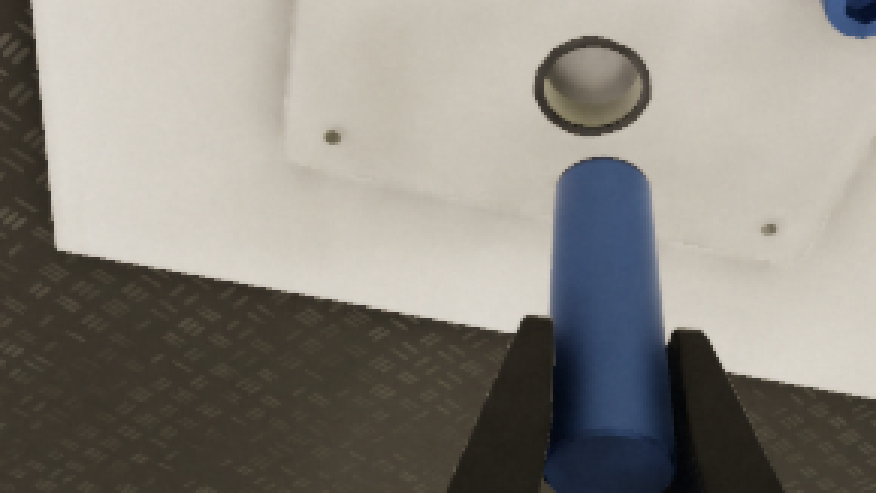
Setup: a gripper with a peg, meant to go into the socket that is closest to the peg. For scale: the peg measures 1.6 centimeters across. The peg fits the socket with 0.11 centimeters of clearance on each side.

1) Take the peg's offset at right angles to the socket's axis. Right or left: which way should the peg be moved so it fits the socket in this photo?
left

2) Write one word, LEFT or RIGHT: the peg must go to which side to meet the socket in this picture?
LEFT

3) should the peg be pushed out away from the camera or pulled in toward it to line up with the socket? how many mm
pulled in toward the camera, 4 mm

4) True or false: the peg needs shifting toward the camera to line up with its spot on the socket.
True
